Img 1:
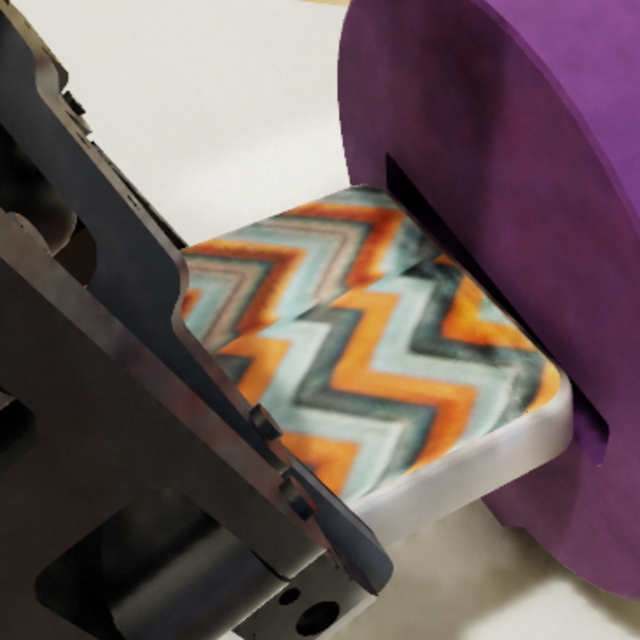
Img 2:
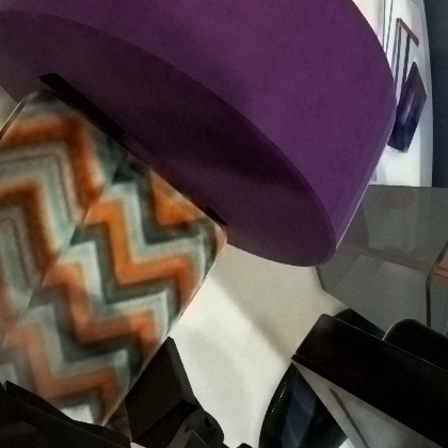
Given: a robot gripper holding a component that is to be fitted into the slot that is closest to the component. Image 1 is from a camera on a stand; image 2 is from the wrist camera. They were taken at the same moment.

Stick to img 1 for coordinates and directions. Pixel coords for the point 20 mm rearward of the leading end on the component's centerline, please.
(379, 333)

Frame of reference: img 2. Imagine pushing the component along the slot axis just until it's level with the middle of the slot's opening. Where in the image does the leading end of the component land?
(143, 154)

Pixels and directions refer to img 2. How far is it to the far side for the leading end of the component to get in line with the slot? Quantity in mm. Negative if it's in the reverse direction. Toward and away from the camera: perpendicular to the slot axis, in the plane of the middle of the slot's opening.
1.8

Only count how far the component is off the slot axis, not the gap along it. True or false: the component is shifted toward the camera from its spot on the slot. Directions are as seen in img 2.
True

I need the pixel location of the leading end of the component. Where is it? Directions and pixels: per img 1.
(470, 294)

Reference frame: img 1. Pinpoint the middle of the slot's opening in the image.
(483, 297)

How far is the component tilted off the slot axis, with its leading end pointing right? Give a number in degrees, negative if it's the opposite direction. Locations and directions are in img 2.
1

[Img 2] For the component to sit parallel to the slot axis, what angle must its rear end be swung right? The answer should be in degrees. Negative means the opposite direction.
1

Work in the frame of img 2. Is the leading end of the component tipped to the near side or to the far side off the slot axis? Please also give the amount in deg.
0°

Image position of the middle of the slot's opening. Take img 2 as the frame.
(143, 156)

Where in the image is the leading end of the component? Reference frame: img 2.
(139, 161)

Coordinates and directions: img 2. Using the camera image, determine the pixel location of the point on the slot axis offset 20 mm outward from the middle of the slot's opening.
(109, 208)

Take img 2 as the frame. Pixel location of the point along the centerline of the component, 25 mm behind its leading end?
(94, 227)

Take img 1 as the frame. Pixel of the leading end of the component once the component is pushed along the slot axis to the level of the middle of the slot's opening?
(481, 289)

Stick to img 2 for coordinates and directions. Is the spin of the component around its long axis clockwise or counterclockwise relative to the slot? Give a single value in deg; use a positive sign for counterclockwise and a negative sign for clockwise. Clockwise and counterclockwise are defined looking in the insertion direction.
11

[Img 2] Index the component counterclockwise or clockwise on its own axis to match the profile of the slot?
clockwise

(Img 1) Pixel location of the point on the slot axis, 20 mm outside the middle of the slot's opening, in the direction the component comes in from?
(395, 337)
